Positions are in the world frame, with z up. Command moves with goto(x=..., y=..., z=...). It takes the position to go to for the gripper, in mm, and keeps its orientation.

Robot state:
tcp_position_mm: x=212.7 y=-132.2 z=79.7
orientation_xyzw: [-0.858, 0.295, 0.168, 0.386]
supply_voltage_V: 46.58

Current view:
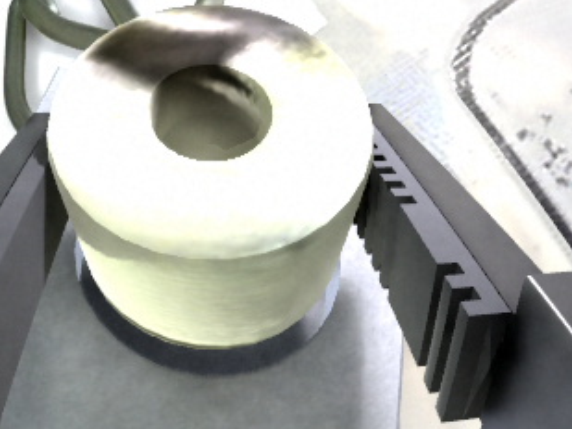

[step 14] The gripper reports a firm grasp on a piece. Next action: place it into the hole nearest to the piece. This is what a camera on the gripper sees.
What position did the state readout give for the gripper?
x=212.7 y=-132.2 z=79.7

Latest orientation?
[-0.858, 0.295, 0.168, 0.386]
